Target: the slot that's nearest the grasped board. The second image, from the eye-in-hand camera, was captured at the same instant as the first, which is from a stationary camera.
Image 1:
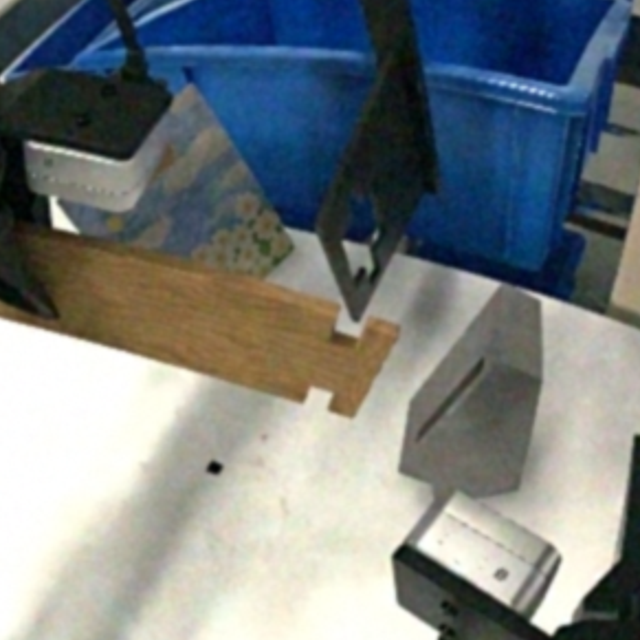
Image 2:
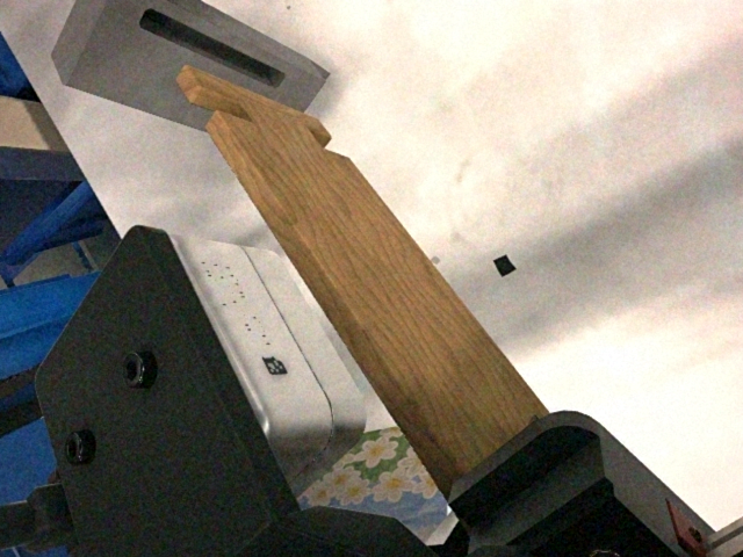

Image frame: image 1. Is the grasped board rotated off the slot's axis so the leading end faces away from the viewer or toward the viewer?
Toward
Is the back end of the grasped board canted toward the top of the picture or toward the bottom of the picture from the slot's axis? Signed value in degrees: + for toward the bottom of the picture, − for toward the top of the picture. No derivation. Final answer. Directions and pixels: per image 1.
2
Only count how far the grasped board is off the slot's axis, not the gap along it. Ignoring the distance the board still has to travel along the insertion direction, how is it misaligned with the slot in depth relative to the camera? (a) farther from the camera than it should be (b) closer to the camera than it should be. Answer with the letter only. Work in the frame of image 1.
b
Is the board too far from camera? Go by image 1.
No
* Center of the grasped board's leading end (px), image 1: [375, 376]
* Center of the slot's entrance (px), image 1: [447, 403]
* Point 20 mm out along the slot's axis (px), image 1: [409, 388]
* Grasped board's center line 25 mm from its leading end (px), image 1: [323, 359]
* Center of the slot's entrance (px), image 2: [219, 52]
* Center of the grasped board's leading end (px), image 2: [254, 101]
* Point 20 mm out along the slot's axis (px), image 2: [237, 80]
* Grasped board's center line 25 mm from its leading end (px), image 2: [283, 142]
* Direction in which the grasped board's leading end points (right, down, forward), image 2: [-0.53, -0.74, 0.42]
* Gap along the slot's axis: 37 mm
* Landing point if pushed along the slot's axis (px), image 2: [219, 48]
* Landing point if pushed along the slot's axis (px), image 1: [448, 404]
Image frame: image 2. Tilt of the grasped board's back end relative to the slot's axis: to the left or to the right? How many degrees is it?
2° right
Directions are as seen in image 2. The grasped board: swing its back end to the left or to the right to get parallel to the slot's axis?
Left
